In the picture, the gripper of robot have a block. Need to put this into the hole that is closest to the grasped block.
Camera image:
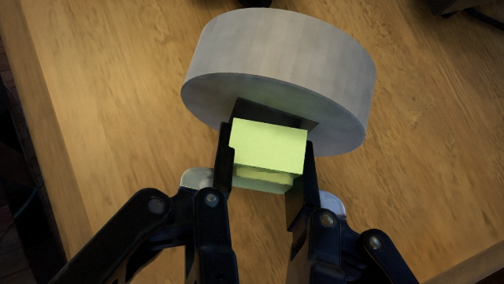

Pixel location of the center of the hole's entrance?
[269, 123]

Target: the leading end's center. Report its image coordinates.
[266, 134]

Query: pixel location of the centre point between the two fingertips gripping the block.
[261, 144]

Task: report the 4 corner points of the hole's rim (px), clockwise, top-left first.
[237, 96], [319, 123], [295, 144], [227, 123]

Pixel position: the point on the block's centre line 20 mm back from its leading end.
[260, 177]

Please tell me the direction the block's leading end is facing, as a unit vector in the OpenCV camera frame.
[0.15, -0.95, 0.28]

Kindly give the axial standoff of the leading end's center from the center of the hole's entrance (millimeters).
6.8 mm

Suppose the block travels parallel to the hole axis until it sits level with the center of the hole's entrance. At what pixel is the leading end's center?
[270, 121]

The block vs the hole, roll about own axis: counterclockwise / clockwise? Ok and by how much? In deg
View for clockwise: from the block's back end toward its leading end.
Counterclockwise, 5.4 deg

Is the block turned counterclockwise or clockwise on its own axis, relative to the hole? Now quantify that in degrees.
Counterclockwise, 5.4 deg

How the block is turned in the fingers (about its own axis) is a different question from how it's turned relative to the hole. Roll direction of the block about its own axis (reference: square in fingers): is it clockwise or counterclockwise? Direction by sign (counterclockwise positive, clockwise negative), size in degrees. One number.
8.4

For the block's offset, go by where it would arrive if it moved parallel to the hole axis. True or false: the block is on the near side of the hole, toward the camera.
True

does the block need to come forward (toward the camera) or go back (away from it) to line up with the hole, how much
back, 2.4 mm

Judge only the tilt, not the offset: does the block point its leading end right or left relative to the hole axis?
Left

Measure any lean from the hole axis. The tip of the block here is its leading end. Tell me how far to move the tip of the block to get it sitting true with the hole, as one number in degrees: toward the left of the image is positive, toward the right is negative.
-6.3°

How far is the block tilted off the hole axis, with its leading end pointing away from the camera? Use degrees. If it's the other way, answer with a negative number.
-1.0

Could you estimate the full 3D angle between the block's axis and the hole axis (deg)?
6.4 deg
